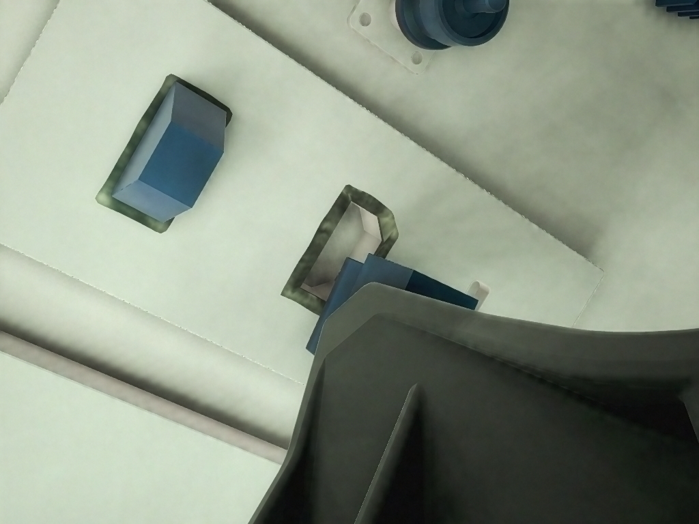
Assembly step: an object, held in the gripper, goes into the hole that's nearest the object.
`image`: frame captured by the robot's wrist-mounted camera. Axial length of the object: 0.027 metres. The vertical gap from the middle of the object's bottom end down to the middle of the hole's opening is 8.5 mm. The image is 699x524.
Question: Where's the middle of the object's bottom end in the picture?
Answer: (347,311)
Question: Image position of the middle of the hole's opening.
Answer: (347,256)
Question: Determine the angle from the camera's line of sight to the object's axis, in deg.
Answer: 26 degrees
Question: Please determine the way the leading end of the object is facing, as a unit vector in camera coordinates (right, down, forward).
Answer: [-0.38, -0.16, 0.91]
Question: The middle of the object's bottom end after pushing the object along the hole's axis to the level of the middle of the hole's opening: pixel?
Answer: (331,297)
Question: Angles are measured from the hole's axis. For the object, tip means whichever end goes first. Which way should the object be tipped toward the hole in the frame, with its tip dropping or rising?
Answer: rising
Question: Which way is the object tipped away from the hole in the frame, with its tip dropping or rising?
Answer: dropping
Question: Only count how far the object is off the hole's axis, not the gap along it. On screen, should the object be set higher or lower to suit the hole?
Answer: higher
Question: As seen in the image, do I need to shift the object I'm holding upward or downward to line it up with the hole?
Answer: upward
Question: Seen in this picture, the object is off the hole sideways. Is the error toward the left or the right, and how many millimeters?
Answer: Toward the left, 3.0 mm
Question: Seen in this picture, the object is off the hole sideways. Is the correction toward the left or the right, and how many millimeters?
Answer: Toward the right, 3.0 mm
